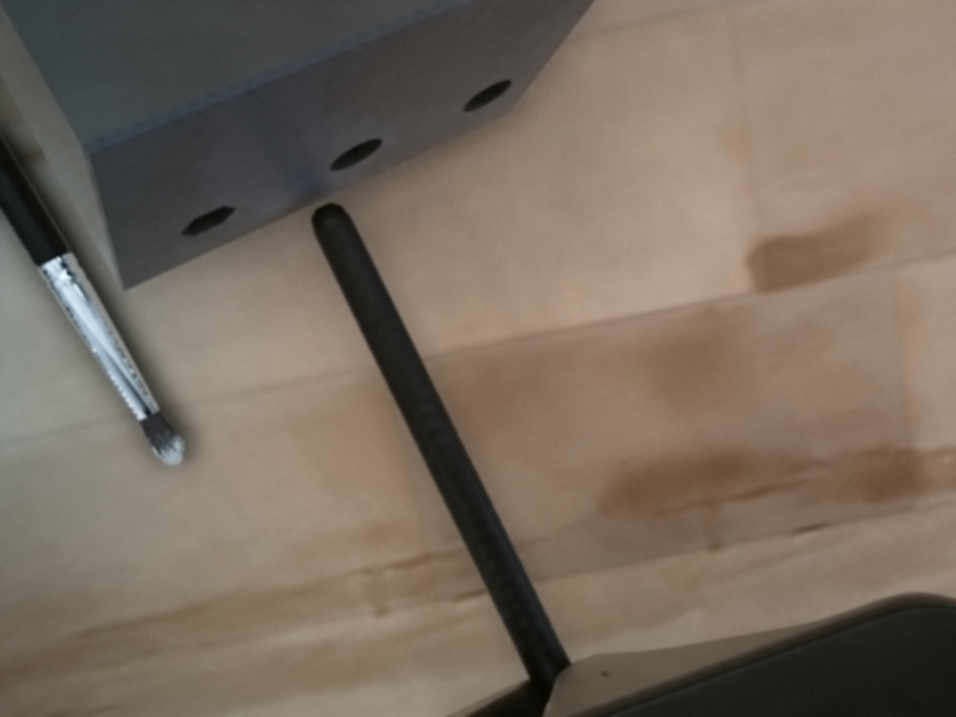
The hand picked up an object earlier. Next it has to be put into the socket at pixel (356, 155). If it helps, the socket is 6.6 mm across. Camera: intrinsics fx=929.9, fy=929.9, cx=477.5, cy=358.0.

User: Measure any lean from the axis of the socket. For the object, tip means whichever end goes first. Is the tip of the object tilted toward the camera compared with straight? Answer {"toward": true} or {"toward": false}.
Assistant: {"toward": true}
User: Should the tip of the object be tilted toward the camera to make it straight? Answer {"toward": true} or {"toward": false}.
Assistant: {"toward": false}
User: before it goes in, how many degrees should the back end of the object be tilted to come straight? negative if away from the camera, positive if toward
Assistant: +15°
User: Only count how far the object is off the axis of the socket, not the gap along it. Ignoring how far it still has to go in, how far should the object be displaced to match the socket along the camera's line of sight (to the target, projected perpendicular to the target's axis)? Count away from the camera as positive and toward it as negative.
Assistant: -6.2 mm
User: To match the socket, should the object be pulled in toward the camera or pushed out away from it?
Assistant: Pulled in
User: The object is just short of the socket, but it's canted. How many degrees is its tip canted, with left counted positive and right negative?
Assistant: -4°
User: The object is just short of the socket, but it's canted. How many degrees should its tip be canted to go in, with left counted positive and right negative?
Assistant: +4°
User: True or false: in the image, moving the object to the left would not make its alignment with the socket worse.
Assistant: False
